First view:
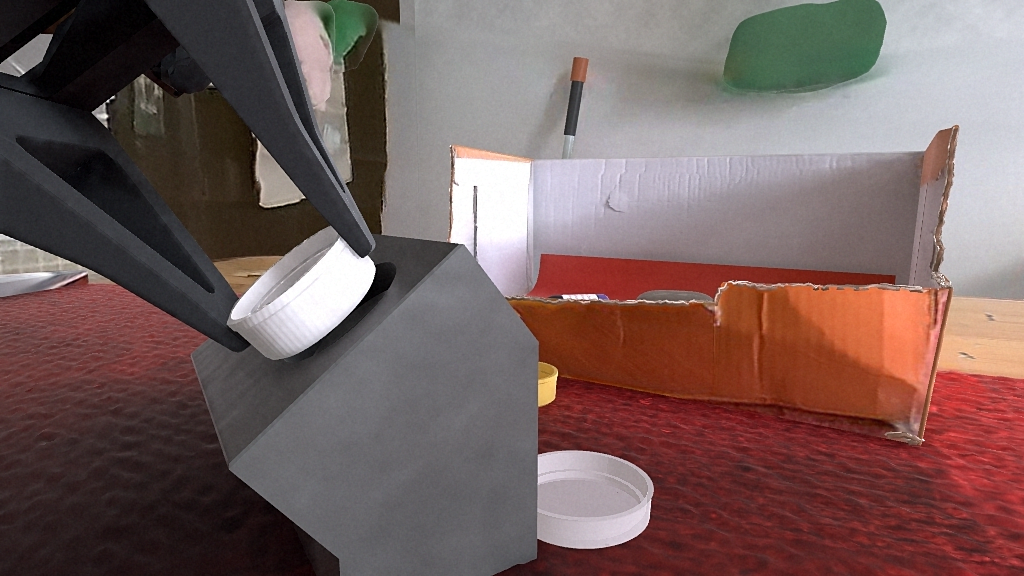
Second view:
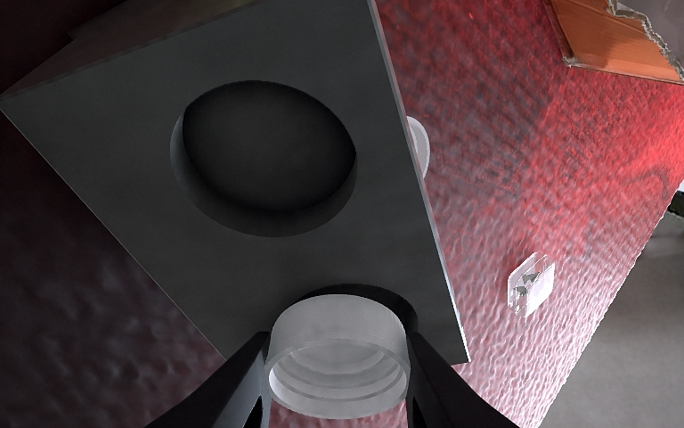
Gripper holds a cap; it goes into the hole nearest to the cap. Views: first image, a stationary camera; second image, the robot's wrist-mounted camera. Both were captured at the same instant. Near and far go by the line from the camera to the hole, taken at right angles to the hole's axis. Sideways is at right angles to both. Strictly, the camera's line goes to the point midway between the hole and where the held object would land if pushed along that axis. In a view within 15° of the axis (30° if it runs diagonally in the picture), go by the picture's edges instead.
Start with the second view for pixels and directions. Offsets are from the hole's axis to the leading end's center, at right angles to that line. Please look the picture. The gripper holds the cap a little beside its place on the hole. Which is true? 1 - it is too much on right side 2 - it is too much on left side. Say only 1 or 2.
2
